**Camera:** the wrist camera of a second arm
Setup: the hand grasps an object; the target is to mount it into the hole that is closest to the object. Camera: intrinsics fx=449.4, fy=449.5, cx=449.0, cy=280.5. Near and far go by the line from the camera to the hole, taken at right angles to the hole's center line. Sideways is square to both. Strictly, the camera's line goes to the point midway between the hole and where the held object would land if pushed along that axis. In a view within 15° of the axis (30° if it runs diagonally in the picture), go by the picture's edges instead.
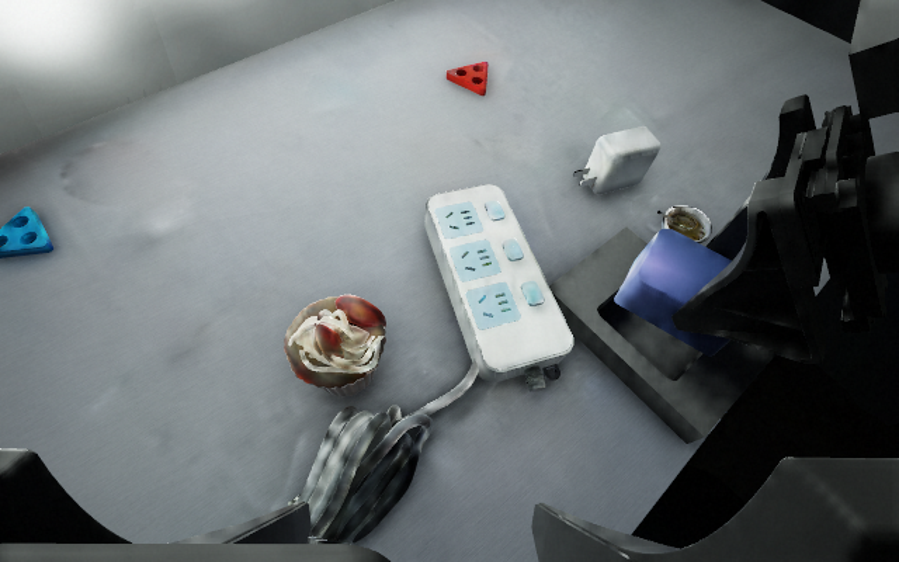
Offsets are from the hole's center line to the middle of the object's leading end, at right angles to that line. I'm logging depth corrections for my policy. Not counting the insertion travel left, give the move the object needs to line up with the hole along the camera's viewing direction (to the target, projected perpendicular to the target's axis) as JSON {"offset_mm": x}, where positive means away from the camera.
{"offset_mm": -5}

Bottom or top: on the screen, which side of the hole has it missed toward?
top

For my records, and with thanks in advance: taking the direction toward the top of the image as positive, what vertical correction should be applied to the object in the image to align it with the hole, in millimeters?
-2 mm

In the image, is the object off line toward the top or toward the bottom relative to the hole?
Toward the top

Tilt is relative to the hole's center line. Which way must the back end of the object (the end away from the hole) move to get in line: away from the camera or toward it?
Toward it

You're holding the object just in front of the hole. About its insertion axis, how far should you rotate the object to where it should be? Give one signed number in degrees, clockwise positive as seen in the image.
+16°
